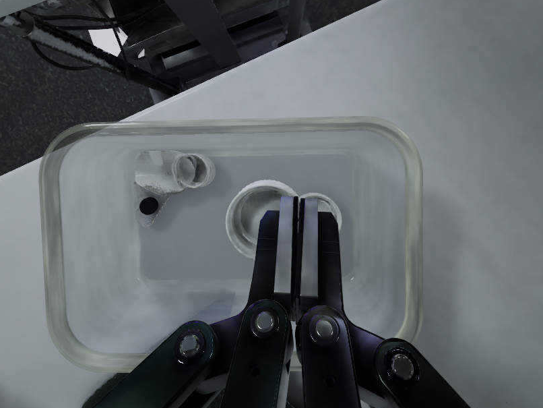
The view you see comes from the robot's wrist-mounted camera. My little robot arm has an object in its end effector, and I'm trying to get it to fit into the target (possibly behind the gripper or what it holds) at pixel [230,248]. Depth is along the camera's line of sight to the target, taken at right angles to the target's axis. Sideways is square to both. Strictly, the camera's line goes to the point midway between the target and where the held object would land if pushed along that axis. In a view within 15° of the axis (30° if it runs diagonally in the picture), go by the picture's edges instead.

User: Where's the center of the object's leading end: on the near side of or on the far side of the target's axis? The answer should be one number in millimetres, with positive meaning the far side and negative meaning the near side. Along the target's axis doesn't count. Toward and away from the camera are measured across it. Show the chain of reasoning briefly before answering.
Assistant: Leading end at (267, 215), target at (230, 248)
Gap along the axis ≈ 6.5 mm
Pushed straight in, it lands at (268, 211)
Its miss has a component of 47.4 px to the near side
Scale that way ≈ 2.18 px/mm
Offset = 47.4 / 2.18 = 21.7 mm
Answer: -21.7
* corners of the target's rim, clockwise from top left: (42, 130), (415, 122), (416, 363), (55, 366)
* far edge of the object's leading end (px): (254, 248)
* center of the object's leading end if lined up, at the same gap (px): (227, 253)
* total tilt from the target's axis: 4°
